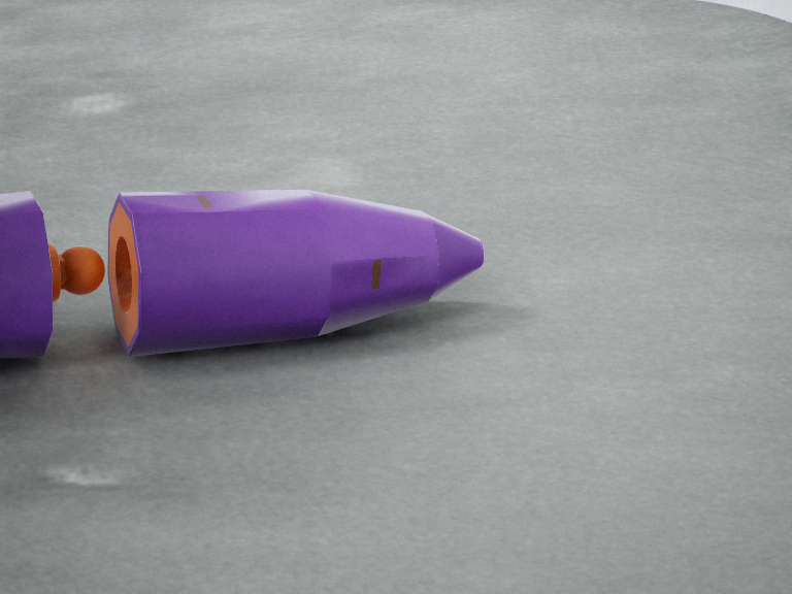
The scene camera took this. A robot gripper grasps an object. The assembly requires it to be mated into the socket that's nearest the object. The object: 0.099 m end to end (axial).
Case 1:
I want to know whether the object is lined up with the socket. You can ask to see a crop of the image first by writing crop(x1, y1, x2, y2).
crop(0, 210, 160, 370)
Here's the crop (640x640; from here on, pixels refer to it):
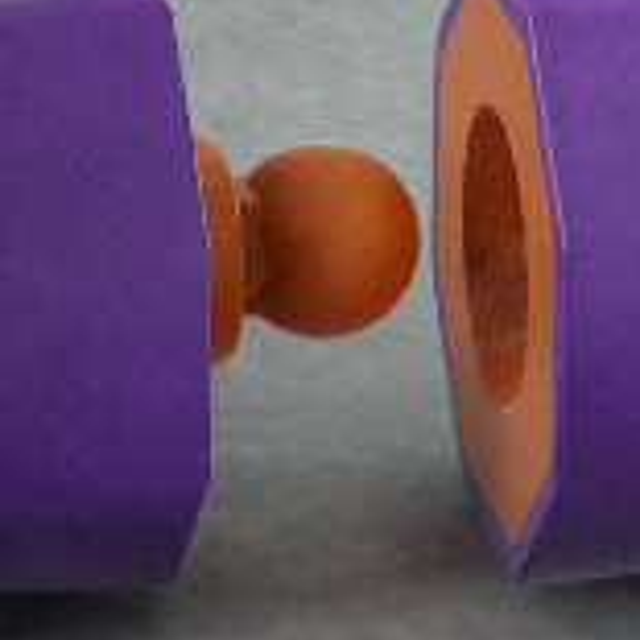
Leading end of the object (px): (418, 233)
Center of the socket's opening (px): (496, 256)
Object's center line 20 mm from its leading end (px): (62, 260)
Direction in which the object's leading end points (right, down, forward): [0.96, -0.08, 0.28]
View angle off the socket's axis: 78.5°
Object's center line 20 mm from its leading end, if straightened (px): (63, 258)
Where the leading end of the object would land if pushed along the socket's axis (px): (495, 227)

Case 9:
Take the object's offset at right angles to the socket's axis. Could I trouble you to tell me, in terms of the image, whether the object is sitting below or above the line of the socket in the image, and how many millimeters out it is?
Above, 1.6 mm

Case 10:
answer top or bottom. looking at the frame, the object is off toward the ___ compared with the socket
top
